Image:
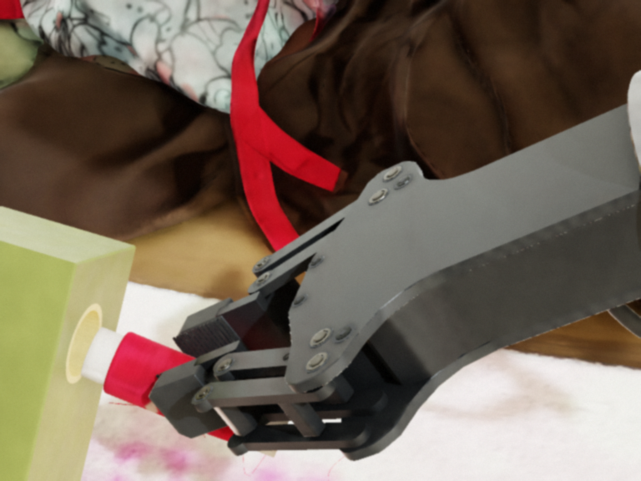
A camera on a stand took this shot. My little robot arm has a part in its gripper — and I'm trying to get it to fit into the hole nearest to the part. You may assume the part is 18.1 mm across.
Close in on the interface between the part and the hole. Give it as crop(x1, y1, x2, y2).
crop(40, 171, 350, 481)
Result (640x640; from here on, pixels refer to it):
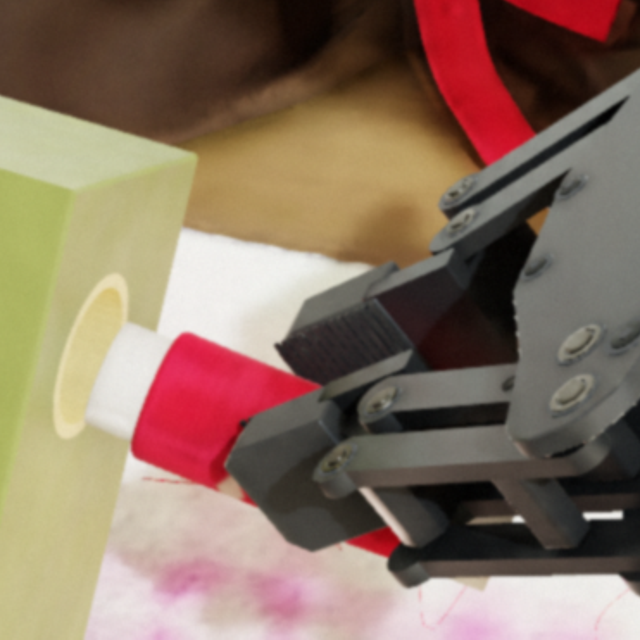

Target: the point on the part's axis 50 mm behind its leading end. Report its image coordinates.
[456, 514]

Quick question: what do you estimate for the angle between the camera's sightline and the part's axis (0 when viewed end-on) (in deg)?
82 degrees

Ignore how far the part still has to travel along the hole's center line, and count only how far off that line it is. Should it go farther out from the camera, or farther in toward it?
Farther in toward the camera, 1.2 mm.

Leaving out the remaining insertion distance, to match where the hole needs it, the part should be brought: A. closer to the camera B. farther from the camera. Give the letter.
A

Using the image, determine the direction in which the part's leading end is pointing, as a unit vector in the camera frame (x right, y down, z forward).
[-0.93, -0.37, 0.01]

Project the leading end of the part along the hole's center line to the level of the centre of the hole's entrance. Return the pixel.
[90, 367]

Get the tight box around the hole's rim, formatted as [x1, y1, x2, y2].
[60, 287, 121, 424]

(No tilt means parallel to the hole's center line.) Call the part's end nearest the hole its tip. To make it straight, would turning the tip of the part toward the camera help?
No

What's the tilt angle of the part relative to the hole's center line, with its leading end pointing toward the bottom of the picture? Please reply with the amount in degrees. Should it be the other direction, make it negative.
-5

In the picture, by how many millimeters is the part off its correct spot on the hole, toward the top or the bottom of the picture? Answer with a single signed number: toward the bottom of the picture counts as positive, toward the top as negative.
+1.5 mm

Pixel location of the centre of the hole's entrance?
[91, 355]

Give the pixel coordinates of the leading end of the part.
[106, 372]

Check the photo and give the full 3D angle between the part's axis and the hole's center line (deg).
11 degrees
